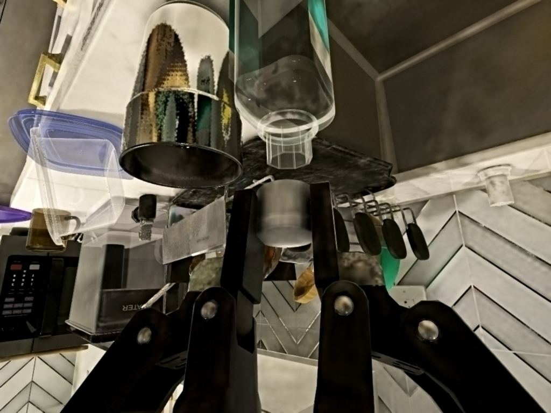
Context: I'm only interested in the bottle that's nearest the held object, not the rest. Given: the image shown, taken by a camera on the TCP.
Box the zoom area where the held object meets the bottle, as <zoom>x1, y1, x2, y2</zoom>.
<zoom>210, 150, 360, 300</zoom>
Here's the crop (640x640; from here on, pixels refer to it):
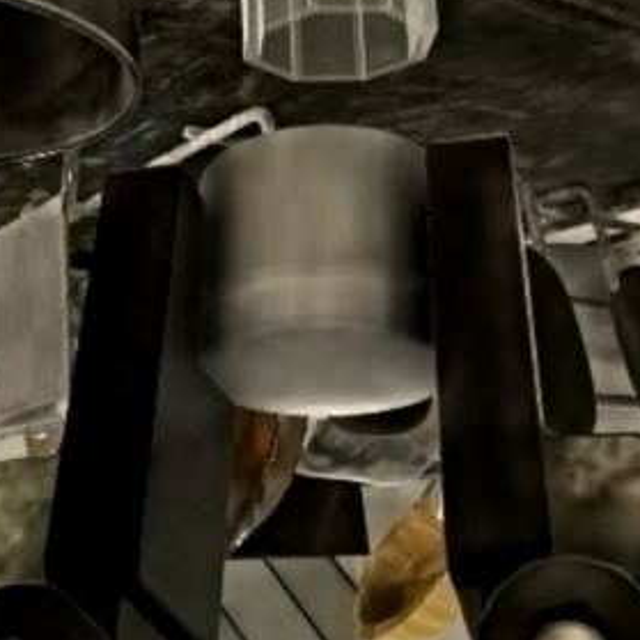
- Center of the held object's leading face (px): (323, 186)
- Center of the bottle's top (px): (338, 46)
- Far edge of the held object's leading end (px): (326, 240)
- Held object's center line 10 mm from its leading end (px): (325, 284)
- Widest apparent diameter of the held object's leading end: 247 px
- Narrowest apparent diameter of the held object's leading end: 117 px
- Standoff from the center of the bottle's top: 1.13 cm
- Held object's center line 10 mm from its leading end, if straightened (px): (327, 291)

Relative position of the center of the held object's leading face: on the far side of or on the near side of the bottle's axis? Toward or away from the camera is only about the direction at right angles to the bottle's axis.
Far side

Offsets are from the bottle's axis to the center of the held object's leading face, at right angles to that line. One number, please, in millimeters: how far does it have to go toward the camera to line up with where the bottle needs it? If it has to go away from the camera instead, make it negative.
+6.2 mm

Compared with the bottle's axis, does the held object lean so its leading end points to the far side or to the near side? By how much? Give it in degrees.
11° to the far side

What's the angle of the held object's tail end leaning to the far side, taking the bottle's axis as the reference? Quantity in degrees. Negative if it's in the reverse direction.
-11
